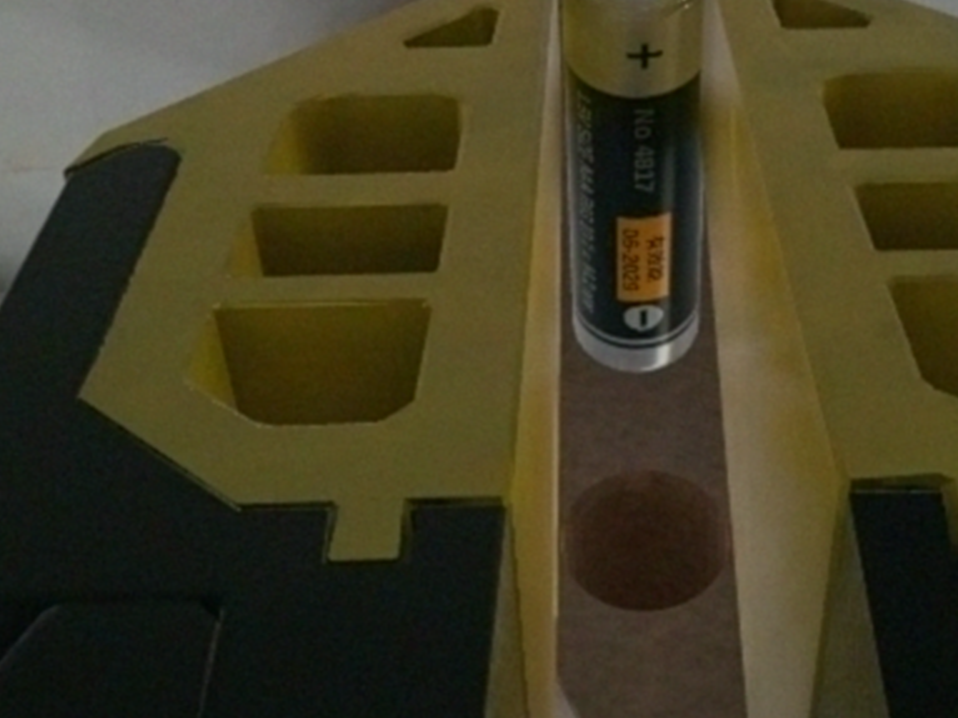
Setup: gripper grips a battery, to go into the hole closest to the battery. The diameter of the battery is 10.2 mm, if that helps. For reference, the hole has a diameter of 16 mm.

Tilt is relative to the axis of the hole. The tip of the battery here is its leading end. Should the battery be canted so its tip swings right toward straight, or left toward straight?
Right
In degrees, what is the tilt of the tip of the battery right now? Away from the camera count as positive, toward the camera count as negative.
+5°
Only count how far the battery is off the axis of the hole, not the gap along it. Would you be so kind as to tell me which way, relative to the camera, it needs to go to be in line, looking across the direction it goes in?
Away from the camera
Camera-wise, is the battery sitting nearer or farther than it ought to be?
nearer
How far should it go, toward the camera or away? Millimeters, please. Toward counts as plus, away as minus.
-3.2 mm
